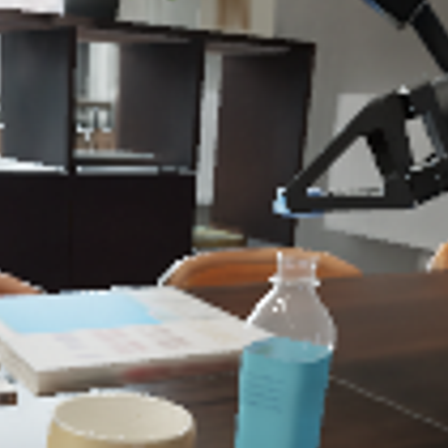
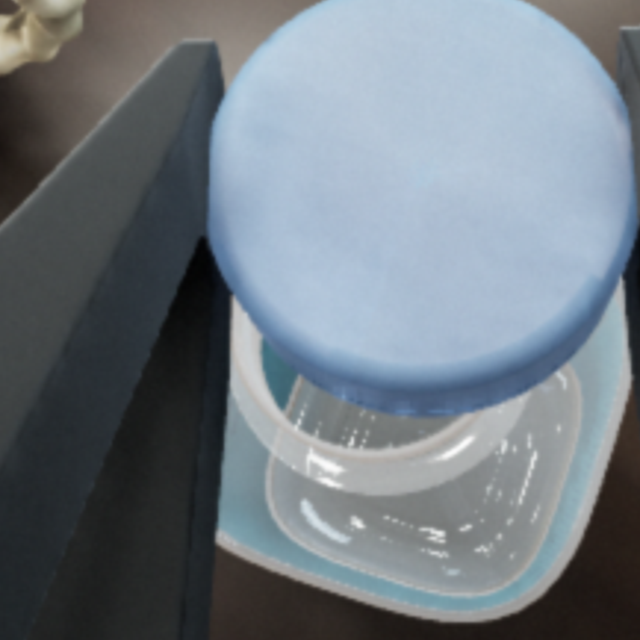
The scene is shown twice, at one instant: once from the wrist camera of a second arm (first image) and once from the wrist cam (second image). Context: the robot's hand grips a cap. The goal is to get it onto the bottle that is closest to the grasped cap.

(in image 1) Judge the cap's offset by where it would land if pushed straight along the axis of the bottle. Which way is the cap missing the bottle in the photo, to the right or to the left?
It's missing it to the left.
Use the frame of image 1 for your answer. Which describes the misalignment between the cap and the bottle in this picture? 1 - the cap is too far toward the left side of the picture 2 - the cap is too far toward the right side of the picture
1
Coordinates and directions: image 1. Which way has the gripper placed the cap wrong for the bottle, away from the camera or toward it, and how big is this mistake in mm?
Away from the camera, 6.4 mm.
